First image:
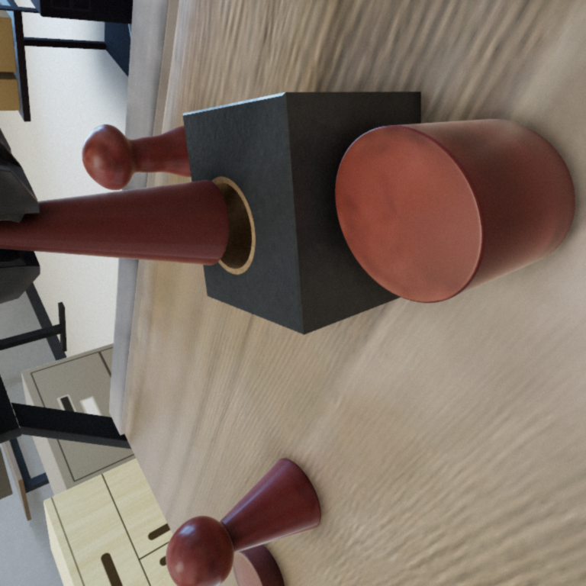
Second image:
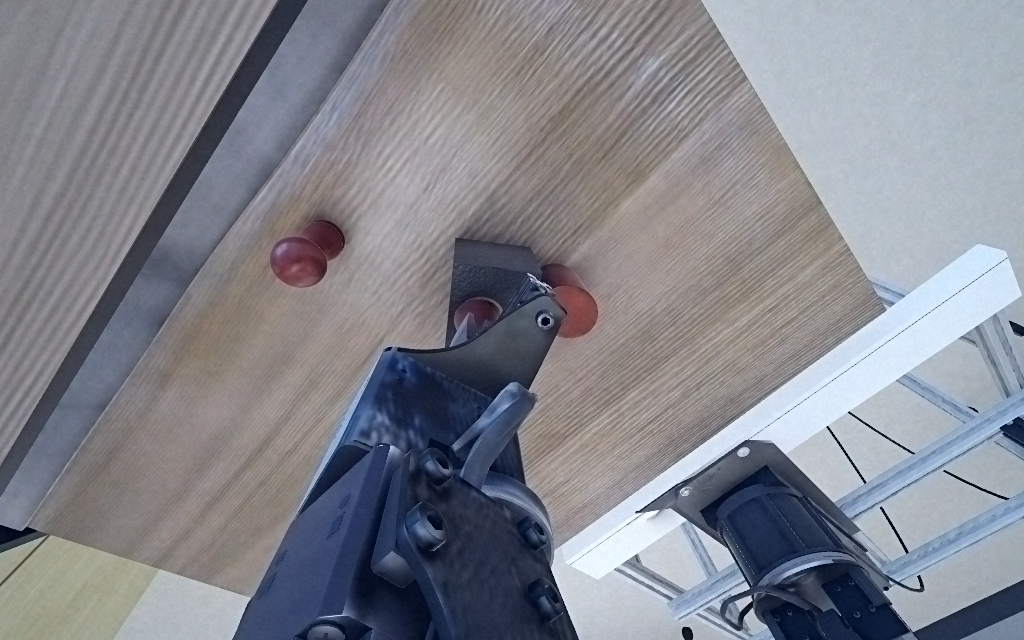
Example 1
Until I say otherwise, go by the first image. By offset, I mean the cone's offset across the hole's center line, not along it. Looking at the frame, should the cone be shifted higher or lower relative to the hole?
Lower
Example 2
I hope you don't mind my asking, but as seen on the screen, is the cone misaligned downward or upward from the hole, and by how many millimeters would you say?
Upward, 2.0 mm
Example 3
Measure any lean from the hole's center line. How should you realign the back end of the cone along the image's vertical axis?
Tilt it down
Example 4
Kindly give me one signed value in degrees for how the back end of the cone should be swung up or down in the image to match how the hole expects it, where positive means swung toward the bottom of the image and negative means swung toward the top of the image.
+8°
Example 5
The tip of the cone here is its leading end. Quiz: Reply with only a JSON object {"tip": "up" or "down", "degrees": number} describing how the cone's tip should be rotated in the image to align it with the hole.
{"tip": "up", "degrees": 8}
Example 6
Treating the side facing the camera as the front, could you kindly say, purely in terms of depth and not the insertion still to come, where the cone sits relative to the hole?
Behind it
